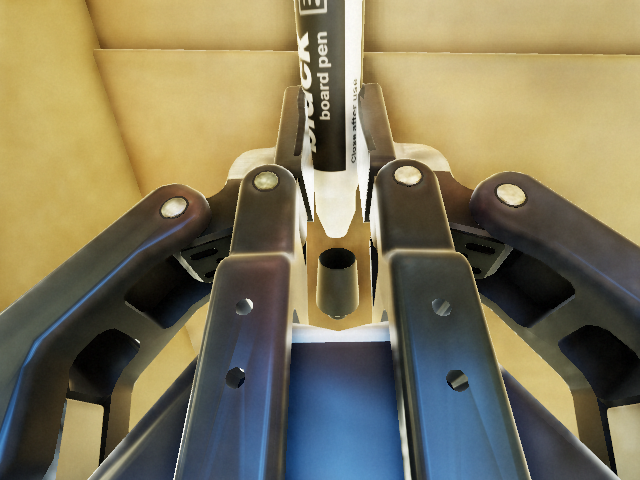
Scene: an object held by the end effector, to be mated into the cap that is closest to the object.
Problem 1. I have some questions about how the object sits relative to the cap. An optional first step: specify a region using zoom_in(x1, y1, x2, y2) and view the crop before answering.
zoom_in(240, 50, 460, 270)
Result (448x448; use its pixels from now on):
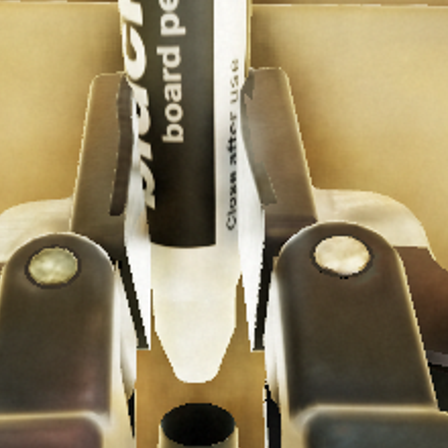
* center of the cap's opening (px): (198, 424)
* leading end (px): (196, 370)
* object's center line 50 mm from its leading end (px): (187, 84)
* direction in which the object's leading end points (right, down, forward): [0.06, 0.81, 0.58]
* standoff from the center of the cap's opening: 11.4 mm
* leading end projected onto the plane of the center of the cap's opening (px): (196, 418)
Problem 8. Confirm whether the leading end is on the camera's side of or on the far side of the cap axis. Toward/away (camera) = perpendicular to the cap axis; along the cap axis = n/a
far side
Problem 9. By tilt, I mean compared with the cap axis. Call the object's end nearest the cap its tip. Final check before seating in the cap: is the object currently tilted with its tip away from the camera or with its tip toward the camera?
It is tilted with its tip 3° away from the camera.
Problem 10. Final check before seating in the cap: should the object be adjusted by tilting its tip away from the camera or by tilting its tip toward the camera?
It should be adjusted by tilting its tip 3° toward the camera.
